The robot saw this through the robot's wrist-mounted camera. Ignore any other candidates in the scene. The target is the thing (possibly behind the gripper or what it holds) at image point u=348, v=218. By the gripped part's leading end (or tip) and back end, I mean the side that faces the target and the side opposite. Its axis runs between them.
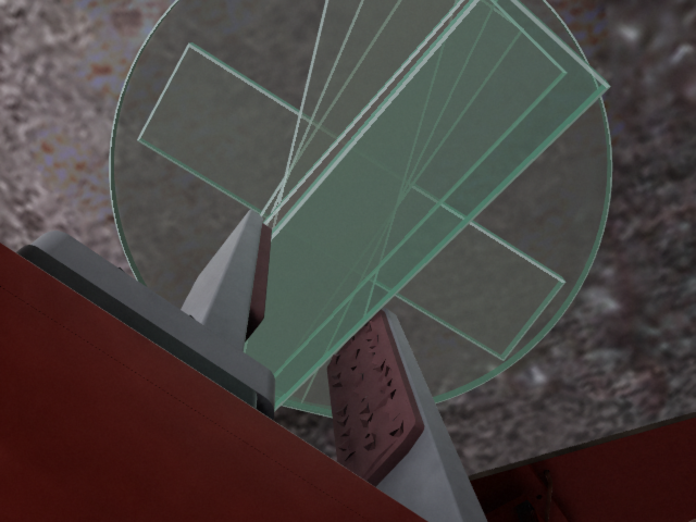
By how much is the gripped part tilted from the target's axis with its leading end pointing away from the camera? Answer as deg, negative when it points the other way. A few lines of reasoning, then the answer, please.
If it were straight, the gripped part would be seen about 18° from end-on
It's seen about 29° from end-on
Its back end leans 29 - 18 = 11° away from the camera, so its leading end points towards the camera
Answer: -11
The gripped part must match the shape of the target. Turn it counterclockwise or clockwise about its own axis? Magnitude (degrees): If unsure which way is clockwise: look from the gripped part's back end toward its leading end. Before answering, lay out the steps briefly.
Across its leading end, its midline runs from [293, 204] to [398, 283]
Matched to the target, that would run from [295, 203] to [396, 284]
So it's rolled about 2° counterclockwise
Answer: 2° clockwise
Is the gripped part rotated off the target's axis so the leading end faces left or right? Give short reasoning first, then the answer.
Leading end at [347, 244]
10 mm back along its center line: [342, 267]
If it were straight, that would be at [346, 259]
The difference has a component of 3.1 px left
At about 4.79 px/mm, that's 3.1 / 4.79 = 0.6 mm
Its back end leans asin(0.6 / 10) = 3° that way, so its leading end points right
Answer: Right
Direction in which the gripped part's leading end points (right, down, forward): [0.10, -0.50, 0.86]
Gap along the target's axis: 20.7 mm
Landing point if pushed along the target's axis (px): [349, 219]
